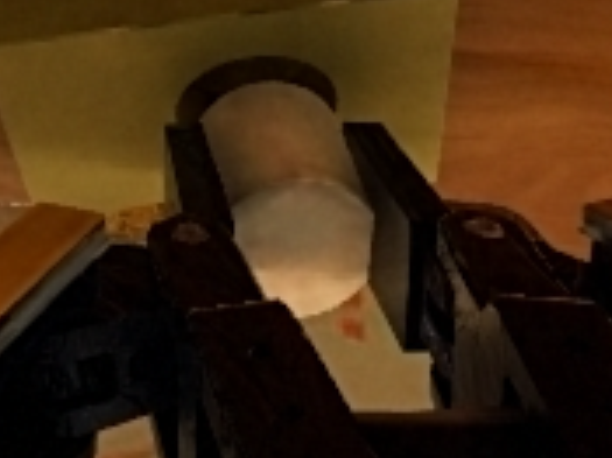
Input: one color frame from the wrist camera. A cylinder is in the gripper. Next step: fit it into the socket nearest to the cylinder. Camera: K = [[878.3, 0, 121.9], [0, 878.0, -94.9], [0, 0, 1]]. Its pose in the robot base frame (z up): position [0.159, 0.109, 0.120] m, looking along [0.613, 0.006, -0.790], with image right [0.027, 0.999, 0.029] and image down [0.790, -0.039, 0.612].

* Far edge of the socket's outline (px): (265, 158)
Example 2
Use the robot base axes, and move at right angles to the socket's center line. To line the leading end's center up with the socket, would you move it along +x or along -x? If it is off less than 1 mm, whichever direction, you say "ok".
-x
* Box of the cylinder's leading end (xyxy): [191, 80, 339, 203]
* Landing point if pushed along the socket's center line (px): (260, 120)
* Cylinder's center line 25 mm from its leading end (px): (292, 234)
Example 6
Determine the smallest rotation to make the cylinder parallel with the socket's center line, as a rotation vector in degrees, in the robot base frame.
[0, 17, 0]
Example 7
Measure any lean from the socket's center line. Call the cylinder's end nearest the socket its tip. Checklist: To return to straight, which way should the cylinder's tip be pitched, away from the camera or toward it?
The tip should be pitched 16° toward the camera.
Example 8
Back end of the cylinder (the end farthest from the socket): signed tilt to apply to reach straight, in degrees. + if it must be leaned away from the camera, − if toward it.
16°
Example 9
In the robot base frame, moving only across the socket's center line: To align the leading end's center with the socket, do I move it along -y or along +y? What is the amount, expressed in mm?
-y, 1 mm
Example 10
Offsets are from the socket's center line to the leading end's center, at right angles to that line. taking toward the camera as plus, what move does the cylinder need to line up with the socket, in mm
+3 mm
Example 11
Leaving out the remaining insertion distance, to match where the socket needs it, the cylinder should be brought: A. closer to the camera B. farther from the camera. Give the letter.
A
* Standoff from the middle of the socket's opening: 6 mm
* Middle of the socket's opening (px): (256, 110)
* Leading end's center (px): (265, 143)
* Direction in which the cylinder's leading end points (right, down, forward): [-0.03, -0.36, 0.93]
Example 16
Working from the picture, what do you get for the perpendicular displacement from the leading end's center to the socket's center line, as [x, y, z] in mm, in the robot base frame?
[-3.0, -1.2, 0.0]
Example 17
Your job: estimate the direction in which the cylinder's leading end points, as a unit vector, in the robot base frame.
[0.29, -0.01, -0.96]
